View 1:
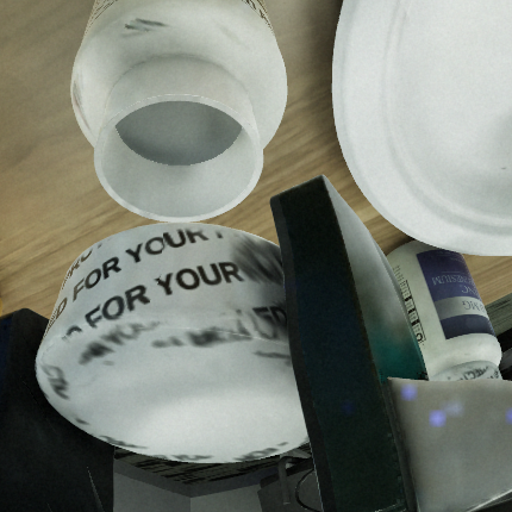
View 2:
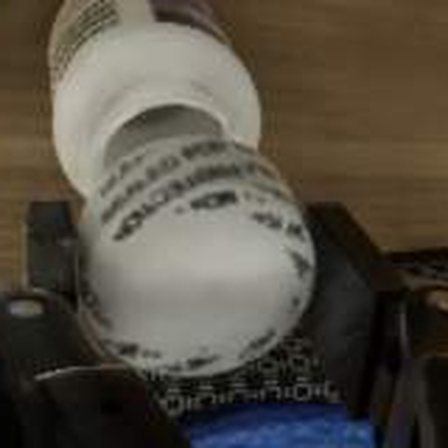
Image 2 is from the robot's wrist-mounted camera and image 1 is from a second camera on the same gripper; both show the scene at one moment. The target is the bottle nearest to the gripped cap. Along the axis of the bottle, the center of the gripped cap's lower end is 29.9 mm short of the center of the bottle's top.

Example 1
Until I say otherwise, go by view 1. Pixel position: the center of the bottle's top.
(178, 165)

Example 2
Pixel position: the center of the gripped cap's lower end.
(197, 310)

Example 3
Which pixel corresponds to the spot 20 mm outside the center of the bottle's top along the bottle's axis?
(178, 250)

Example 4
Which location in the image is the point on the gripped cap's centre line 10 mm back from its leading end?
(192, 367)

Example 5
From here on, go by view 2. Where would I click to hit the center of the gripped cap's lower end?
(187, 227)

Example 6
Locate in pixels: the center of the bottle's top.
(170, 170)

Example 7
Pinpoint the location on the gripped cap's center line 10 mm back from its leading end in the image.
(196, 262)

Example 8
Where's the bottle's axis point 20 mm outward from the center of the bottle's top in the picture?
(184, 216)

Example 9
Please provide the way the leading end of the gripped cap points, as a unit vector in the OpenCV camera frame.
[-0.01, -0.54, 0.84]

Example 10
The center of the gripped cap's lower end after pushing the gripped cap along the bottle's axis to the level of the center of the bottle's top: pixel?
(166, 156)

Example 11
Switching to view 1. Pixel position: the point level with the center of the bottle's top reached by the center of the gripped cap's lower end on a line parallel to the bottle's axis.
(193, 172)

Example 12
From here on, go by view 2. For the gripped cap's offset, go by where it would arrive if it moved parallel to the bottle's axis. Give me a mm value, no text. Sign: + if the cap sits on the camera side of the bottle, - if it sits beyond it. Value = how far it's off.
3

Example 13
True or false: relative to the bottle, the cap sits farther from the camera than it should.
False

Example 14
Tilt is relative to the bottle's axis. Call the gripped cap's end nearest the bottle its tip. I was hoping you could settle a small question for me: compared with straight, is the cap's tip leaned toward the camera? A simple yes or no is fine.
Yes

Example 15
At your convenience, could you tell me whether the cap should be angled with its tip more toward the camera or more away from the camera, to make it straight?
Away
